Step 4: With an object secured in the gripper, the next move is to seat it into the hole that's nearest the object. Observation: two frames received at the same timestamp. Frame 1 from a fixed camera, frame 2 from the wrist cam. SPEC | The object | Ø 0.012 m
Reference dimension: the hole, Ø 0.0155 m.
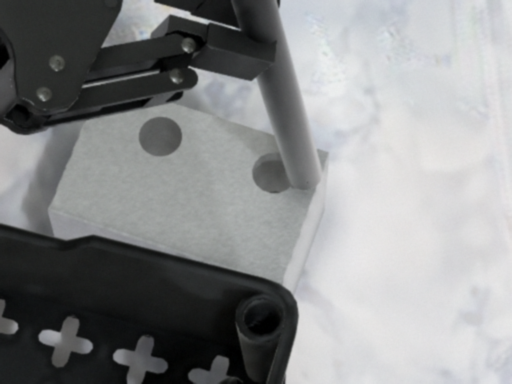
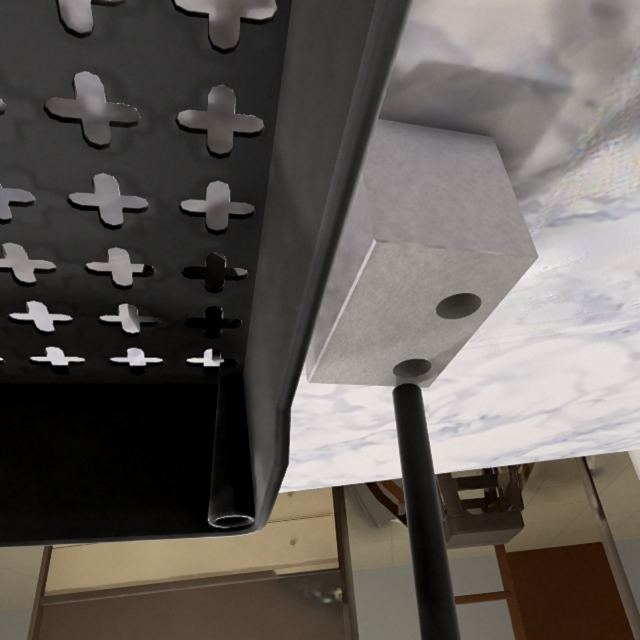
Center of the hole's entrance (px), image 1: (274, 172)
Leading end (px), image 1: (305, 174)
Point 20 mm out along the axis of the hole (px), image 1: (274, 150)
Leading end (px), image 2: (406, 390)
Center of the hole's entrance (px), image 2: (412, 368)
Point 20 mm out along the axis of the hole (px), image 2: (421, 414)
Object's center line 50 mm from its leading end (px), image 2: (422, 509)
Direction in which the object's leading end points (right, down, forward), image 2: [-0.02, -0.76, 0.65]
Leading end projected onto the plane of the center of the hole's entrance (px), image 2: (404, 381)
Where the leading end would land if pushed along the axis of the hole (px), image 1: (305, 179)
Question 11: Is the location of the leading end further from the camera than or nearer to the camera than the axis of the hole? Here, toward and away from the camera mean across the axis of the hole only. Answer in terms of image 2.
Further
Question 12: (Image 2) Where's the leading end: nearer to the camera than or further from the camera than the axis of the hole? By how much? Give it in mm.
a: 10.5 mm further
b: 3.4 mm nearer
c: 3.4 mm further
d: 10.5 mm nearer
a
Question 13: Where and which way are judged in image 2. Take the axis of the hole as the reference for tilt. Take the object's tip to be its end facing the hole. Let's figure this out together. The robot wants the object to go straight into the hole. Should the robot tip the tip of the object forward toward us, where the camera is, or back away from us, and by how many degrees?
Forward toward us, 7 degrees.
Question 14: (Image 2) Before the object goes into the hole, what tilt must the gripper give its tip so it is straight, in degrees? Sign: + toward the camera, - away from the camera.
+7°
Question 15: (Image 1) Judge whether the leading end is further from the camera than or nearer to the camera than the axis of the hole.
Nearer
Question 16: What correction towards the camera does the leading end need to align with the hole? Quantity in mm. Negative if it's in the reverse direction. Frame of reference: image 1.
-2.1
